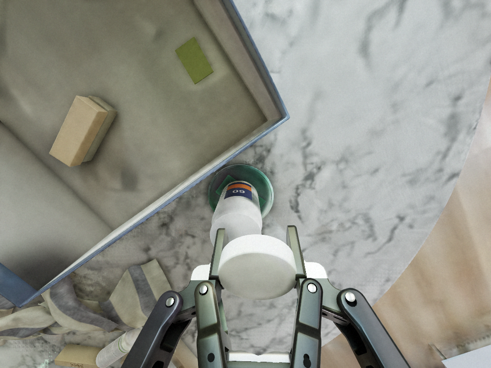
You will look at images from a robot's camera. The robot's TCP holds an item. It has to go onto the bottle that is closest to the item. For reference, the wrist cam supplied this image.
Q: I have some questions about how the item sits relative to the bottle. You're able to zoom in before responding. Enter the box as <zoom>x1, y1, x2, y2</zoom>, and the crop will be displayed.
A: <zoom>190, 180, 330, 320</zoom>
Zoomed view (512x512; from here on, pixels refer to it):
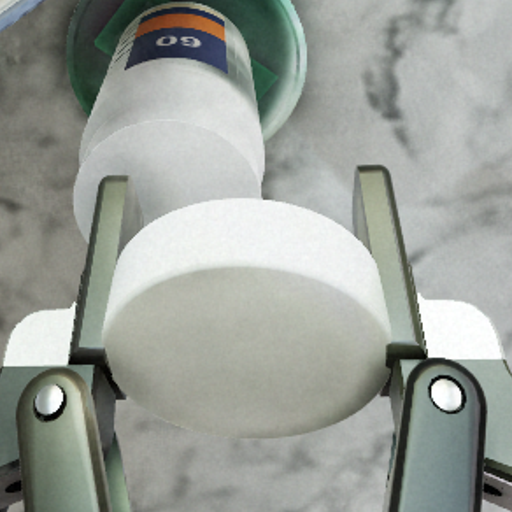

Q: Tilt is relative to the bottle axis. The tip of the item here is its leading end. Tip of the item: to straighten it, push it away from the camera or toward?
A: Away

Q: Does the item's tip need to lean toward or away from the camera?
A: It needs to lean away from the camera.

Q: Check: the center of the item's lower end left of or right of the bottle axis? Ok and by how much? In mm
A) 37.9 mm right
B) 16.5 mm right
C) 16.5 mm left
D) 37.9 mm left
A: B

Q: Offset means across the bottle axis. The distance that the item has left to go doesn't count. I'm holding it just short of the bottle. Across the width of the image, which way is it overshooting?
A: To the right.

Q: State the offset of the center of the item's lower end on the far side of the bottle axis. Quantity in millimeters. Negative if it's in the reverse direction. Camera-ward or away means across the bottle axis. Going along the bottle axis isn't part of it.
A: -0.9

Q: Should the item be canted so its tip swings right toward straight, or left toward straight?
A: Left

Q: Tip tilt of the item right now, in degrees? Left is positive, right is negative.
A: -3°

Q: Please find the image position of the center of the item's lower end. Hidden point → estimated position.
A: x=245, y=294

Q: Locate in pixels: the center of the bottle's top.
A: x=167, y=205

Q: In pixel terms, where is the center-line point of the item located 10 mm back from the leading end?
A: x=245, y=344

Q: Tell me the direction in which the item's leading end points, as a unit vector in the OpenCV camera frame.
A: [0.06, -0.50, 0.86]

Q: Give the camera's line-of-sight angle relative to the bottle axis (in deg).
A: 33°

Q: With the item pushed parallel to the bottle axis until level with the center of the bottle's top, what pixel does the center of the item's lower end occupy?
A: x=238, y=202
